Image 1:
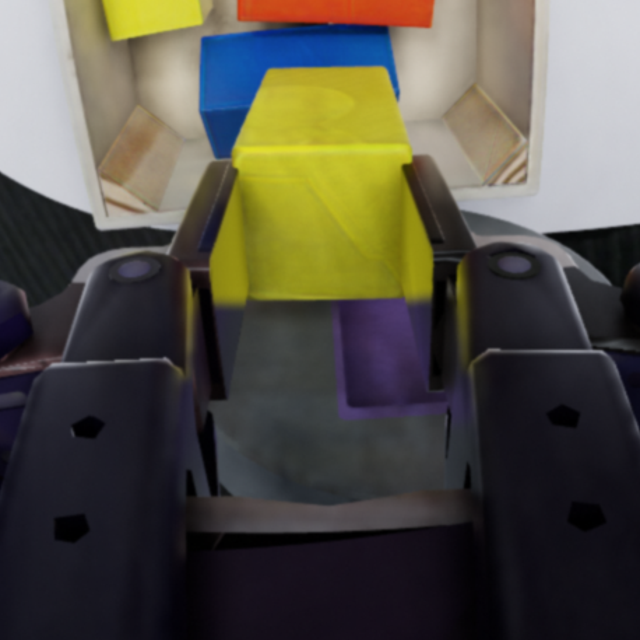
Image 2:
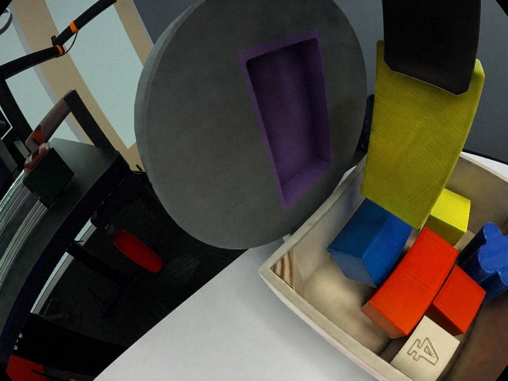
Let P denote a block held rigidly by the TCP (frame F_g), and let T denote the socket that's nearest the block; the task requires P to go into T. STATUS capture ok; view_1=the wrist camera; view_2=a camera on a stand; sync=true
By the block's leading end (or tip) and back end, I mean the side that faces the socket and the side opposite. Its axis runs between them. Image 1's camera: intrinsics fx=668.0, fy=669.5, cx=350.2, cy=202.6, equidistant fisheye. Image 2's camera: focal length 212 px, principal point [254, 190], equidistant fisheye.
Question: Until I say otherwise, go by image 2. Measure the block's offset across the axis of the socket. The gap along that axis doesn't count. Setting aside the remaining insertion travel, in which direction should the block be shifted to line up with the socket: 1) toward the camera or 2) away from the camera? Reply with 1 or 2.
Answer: 1

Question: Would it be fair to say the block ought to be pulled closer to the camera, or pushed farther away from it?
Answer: pulled

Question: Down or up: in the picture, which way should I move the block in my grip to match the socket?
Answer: down

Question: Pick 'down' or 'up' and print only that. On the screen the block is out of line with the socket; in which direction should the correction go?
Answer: down

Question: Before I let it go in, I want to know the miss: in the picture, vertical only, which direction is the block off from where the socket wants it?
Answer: Up

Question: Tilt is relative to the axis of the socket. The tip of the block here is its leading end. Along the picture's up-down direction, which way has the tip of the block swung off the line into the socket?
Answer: Upward

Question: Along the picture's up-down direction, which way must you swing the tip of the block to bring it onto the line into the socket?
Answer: Downward

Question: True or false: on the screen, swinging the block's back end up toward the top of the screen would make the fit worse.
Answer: False

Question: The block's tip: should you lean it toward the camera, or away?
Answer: away

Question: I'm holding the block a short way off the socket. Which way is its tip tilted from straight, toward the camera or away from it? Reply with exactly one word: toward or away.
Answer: toward

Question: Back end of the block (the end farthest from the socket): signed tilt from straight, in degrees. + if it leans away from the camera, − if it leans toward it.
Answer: 2°
